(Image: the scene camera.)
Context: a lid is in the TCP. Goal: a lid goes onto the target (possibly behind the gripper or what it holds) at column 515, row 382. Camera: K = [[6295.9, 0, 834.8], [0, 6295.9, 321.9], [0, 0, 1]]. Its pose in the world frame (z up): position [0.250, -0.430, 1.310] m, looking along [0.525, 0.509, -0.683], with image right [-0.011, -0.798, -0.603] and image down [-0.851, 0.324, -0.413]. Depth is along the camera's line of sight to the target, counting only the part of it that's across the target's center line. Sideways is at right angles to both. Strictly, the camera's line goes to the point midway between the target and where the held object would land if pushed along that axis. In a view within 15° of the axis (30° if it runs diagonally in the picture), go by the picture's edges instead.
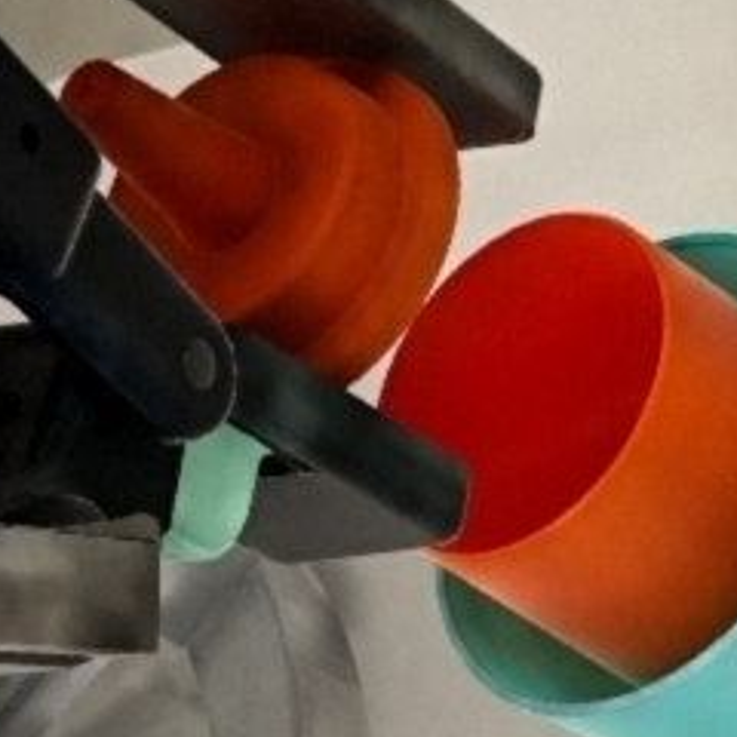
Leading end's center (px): (296, 248)
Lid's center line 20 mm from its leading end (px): (157, 143)
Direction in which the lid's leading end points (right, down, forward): [0.53, 0.44, 0.72]
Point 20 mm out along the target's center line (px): (371, 290)
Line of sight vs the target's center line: 49°
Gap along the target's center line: 27 mm
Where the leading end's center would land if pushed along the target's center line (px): (494, 374)
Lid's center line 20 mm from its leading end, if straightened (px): (142, 150)
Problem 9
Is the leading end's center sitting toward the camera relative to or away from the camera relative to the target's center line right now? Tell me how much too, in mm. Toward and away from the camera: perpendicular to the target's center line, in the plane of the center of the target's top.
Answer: Away, 3 mm
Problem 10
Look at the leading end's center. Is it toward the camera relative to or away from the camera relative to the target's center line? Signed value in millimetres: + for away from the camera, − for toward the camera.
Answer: 3
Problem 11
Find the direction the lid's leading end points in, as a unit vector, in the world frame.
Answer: [0.00, 0.09, -1.00]
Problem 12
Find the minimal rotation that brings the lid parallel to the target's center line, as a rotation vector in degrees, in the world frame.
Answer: [-5, 0, 0]
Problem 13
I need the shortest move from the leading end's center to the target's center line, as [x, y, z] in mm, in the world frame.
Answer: [-1.8, -2.6, 0.0]
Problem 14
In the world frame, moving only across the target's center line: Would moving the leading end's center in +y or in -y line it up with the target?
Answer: -y
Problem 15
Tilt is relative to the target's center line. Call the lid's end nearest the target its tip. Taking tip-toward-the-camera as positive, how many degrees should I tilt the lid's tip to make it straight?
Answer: 3 degrees
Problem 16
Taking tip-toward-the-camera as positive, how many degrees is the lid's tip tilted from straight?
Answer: -3 degrees
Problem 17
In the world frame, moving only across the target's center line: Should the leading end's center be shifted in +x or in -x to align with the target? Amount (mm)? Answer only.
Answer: -x, 2 mm
